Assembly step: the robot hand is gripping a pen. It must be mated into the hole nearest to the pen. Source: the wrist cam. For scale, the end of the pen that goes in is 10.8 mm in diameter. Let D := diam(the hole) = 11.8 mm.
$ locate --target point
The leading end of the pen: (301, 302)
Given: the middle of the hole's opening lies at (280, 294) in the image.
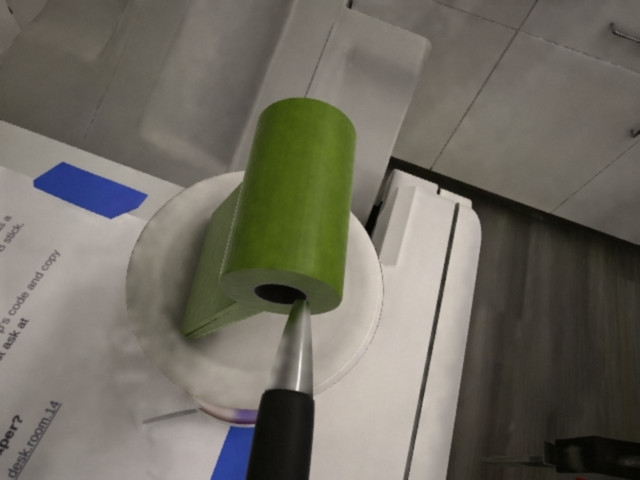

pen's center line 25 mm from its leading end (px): (284, 430)
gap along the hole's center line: 2.8 mm
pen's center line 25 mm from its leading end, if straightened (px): (284, 431)
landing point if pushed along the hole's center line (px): (303, 290)
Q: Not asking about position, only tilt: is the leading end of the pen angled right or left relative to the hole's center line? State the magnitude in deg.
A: 0°
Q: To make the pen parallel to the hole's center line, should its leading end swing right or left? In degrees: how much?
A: 0°
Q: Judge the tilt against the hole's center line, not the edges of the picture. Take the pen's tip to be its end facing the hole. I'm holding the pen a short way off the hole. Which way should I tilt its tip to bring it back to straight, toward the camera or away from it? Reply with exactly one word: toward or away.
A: toward
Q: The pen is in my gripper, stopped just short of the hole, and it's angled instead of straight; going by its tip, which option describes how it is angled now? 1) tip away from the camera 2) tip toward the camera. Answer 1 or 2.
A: 1
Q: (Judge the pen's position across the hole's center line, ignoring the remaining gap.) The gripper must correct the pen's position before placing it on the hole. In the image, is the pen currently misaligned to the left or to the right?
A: To the right
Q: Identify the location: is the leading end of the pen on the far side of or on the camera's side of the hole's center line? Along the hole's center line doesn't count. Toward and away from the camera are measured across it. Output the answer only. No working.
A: camera's side
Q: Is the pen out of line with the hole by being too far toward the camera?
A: Yes
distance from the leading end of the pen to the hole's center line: 6.7 mm
